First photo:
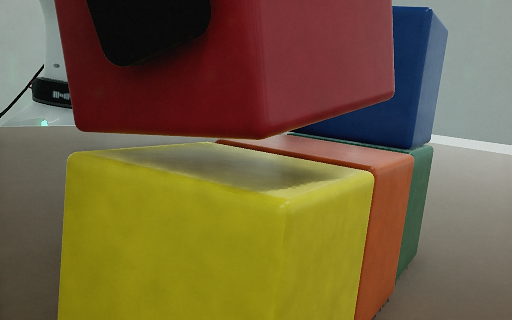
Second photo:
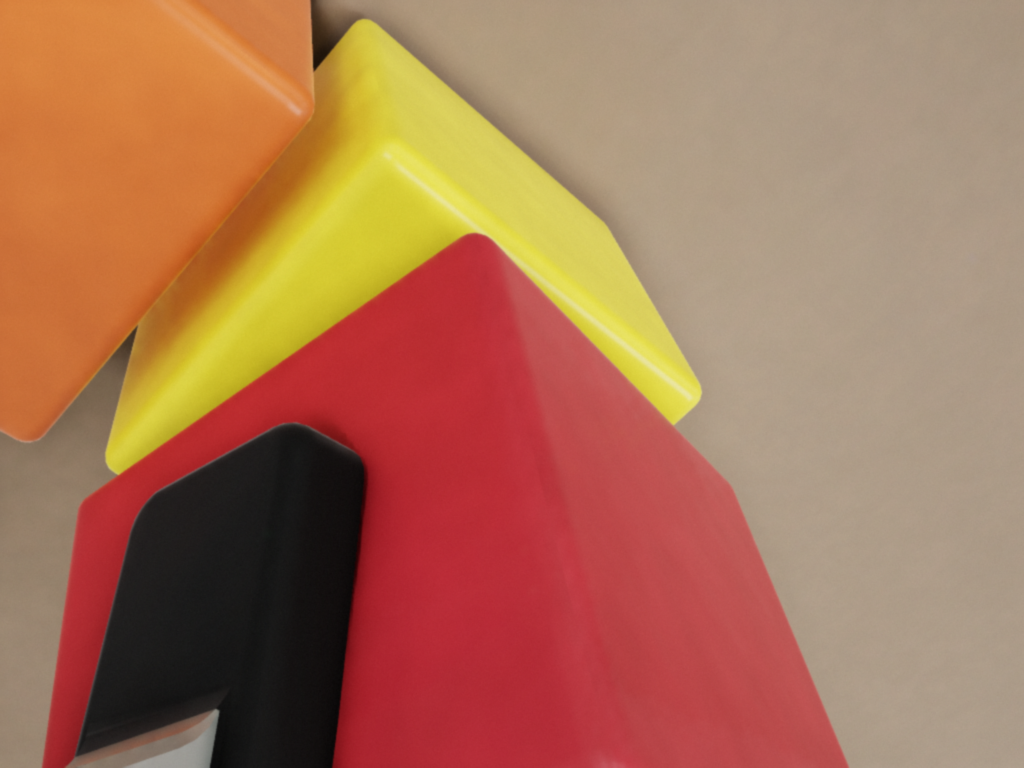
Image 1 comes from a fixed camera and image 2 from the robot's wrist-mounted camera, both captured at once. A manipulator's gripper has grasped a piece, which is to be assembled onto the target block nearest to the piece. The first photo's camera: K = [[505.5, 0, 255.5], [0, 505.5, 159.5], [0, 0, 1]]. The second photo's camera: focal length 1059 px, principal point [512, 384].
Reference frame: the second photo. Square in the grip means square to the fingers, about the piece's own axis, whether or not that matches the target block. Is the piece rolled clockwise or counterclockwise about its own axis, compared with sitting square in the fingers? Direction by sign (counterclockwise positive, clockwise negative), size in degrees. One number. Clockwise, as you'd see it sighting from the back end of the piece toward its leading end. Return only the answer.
-6

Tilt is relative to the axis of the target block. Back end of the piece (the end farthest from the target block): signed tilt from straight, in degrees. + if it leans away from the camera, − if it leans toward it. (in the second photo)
12°

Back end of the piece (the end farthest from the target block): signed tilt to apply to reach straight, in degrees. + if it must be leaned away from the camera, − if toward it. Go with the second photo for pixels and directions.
-12°

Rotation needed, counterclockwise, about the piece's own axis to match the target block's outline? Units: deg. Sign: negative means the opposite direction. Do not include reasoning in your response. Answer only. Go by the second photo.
+9

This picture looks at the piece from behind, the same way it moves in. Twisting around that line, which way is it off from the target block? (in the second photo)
Clockwise.
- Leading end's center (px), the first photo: [240, 115]
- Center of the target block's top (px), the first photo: [234, 162]
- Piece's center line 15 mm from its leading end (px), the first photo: [233, 44]
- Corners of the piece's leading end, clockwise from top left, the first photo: [72, 133], [229, 101], [397, 99], [262, 143]
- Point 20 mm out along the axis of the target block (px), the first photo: [244, 69]
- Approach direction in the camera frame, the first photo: [-0.11, 0.98, 0.15]
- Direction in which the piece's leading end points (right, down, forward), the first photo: [0.09, 0.97, 0.21]
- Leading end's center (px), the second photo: [427, 488]
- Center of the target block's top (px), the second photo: [415, 434]
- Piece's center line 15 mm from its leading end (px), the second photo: [446, 608]
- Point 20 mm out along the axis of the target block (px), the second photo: [434, 551]
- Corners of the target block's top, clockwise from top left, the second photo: [388, 135], [712, 399], [435, 650], [95, 471]
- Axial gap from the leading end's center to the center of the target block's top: 10.1 mm
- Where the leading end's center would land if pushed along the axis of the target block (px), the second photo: [418, 433]
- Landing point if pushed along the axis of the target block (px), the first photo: [235, 162]

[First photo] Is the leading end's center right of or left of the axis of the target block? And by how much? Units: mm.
Right, 0.1 mm
